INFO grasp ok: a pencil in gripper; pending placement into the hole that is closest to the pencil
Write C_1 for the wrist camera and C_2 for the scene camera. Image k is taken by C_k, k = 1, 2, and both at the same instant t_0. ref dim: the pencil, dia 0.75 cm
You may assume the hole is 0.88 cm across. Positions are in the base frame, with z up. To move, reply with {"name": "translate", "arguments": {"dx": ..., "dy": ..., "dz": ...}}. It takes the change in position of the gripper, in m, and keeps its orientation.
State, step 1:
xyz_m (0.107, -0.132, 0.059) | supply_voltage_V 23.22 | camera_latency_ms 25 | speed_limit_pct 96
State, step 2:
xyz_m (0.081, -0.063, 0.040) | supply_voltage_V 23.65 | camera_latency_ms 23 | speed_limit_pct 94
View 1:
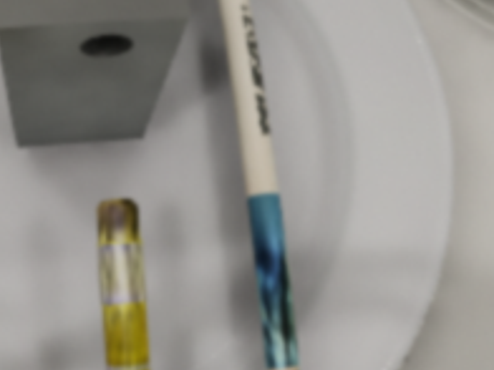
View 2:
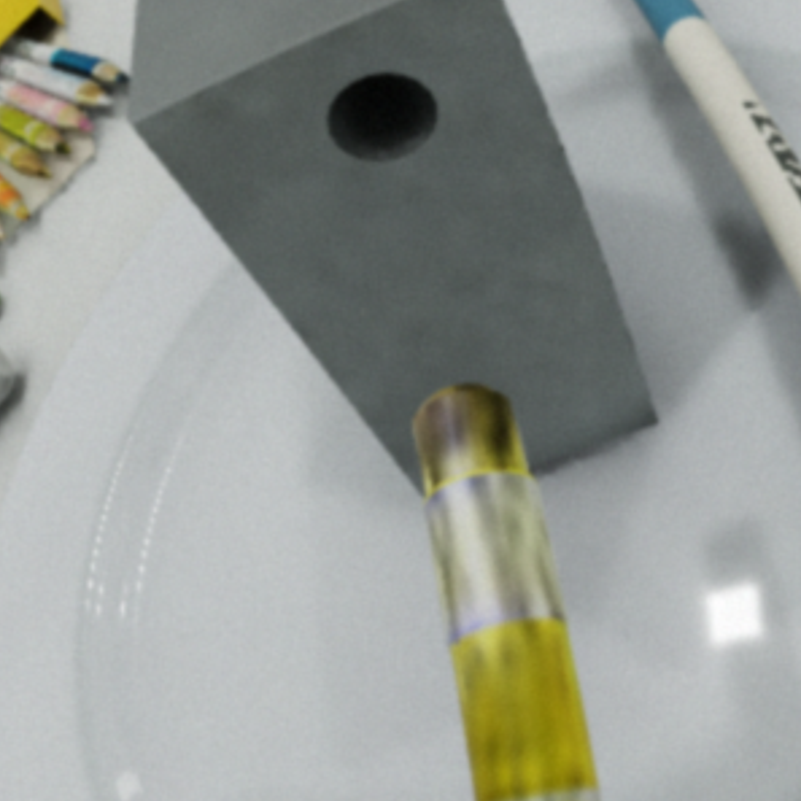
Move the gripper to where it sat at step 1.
{"name": "translate", "arguments": {"dx": 0.026, "dy": -0.069, "dz": 0.019}}
